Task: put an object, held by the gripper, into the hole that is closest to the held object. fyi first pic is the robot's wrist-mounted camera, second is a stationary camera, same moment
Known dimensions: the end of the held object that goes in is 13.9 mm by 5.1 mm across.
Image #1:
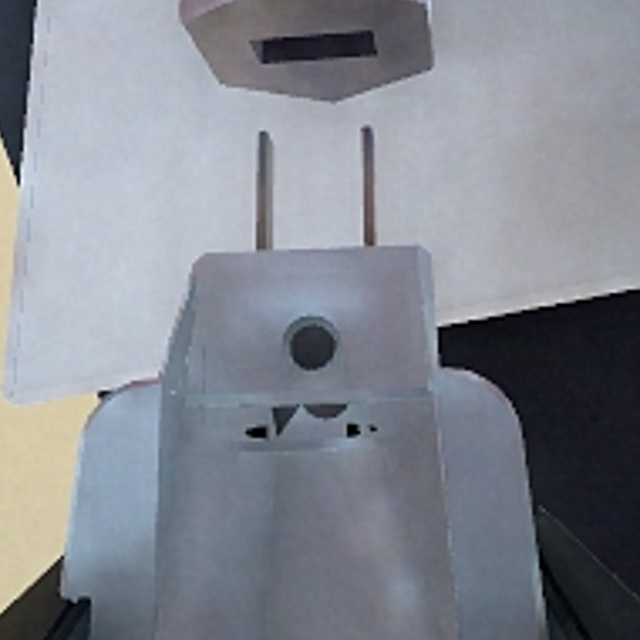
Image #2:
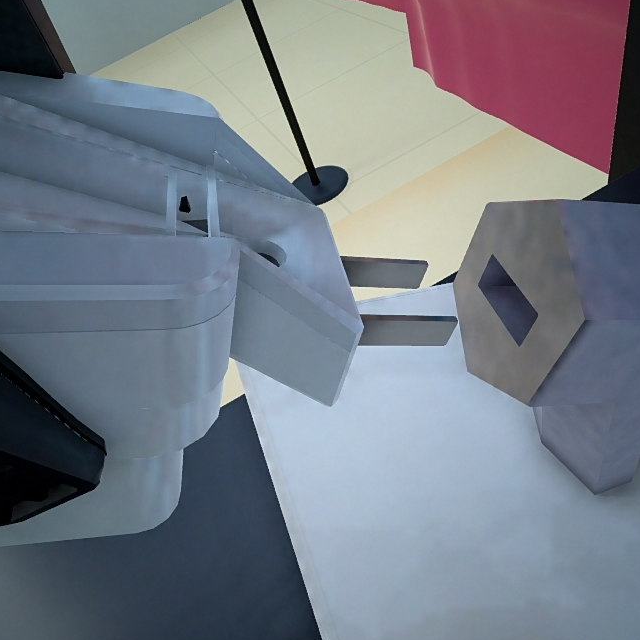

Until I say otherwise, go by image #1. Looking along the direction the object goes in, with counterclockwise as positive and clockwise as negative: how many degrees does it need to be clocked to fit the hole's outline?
3°
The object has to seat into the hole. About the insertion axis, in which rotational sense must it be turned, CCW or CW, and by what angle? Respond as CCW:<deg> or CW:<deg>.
CCW:3
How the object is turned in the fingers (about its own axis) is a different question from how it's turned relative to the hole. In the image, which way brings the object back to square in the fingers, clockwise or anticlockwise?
clockwise
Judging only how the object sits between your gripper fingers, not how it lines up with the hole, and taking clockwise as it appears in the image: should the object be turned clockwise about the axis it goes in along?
Yes
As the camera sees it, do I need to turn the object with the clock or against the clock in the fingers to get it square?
with
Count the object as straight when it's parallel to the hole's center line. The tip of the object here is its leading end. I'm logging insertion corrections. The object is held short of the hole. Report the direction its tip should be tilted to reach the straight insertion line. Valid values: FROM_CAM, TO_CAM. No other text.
TO_CAM
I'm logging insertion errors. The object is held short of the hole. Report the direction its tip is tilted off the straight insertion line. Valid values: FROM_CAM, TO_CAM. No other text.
FROM_CAM
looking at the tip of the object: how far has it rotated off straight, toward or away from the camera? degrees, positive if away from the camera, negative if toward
+2°
